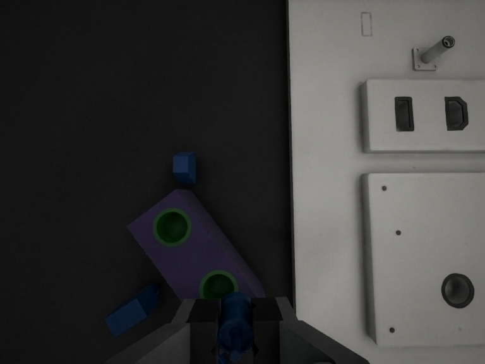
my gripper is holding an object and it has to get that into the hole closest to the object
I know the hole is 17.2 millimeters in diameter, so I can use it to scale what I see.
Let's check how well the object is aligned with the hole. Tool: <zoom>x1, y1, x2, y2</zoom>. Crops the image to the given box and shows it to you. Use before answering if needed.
<zoom>180, 214, 330, 364</zoom>
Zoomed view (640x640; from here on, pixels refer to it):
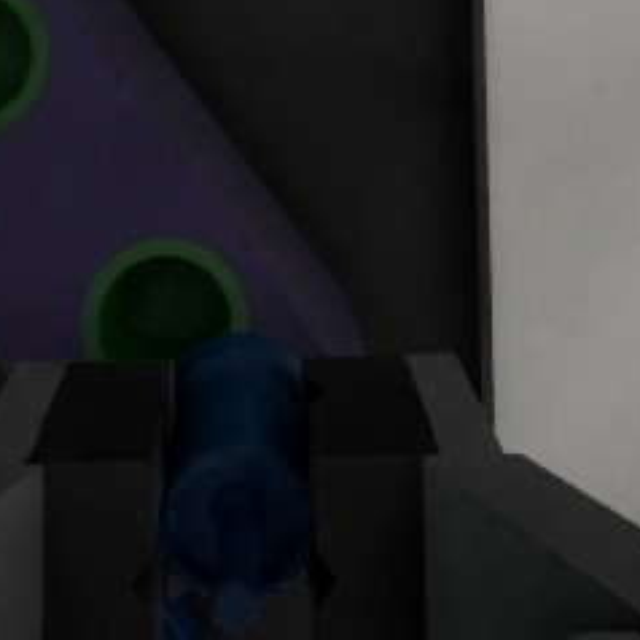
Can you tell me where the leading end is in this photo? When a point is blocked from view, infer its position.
[239, 399]
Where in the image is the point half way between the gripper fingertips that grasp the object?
[238, 425]
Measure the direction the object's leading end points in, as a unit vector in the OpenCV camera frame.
[-0.02, -0.03, 1.00]
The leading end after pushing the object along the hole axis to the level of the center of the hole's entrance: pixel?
[241, 293]
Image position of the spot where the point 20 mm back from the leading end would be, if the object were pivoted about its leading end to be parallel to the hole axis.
[235, 554]
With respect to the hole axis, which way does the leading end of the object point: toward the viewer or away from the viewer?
toward
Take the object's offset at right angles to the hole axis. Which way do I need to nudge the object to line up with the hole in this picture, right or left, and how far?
Left, 9.4 mm
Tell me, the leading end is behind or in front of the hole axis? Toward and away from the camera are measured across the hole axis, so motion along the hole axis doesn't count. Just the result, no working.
in front
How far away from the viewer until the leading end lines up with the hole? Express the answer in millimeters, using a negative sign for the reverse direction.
4.8
